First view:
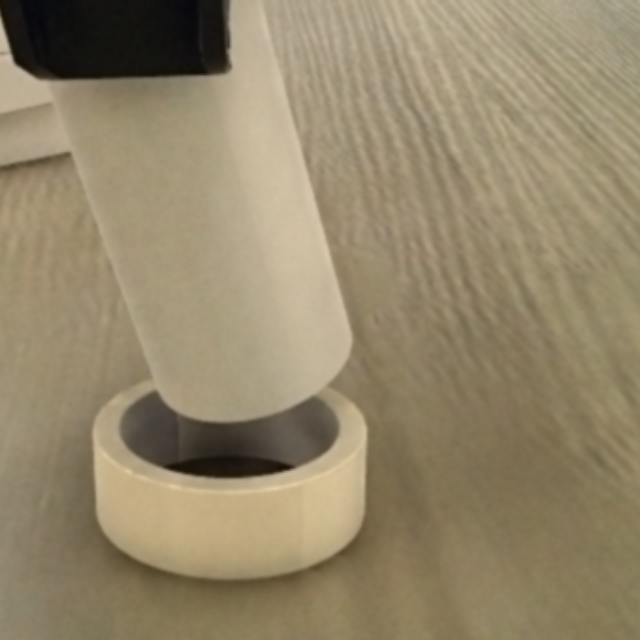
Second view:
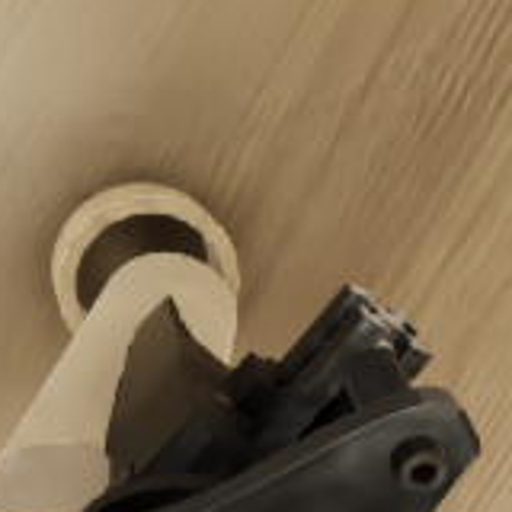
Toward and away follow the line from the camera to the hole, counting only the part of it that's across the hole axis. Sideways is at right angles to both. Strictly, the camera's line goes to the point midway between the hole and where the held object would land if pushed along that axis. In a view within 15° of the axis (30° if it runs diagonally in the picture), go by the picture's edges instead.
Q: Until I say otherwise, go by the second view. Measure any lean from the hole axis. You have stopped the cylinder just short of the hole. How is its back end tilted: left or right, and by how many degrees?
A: Left, 16.2°
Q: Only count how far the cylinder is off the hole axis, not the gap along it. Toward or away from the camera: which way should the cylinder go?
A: Toward the camera
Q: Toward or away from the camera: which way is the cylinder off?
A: Away from the camera
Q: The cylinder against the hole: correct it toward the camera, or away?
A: toward the camera
